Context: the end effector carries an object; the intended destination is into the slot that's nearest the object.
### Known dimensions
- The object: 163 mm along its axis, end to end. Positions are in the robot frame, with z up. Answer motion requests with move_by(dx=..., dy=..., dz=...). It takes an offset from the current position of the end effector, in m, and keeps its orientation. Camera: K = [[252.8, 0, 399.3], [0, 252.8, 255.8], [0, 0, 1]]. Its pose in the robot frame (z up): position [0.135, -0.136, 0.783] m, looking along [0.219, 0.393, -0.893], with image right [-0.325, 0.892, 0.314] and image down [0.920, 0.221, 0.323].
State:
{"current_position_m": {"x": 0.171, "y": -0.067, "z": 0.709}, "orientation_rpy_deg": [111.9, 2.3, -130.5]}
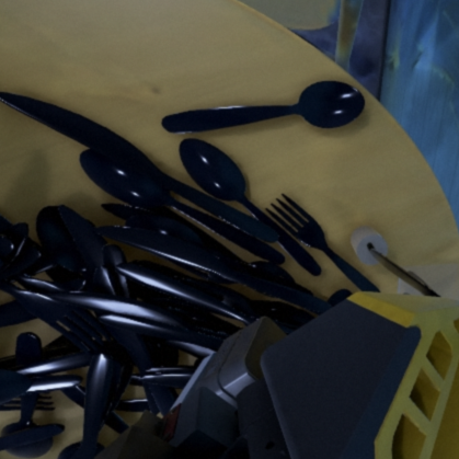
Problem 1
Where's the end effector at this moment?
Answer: {"x": 0.171, "y": -0.067, "z": 0.709}

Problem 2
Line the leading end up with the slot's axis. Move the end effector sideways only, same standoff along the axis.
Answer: move_by(dx=0.001, dy=0.004, dz=0.000)
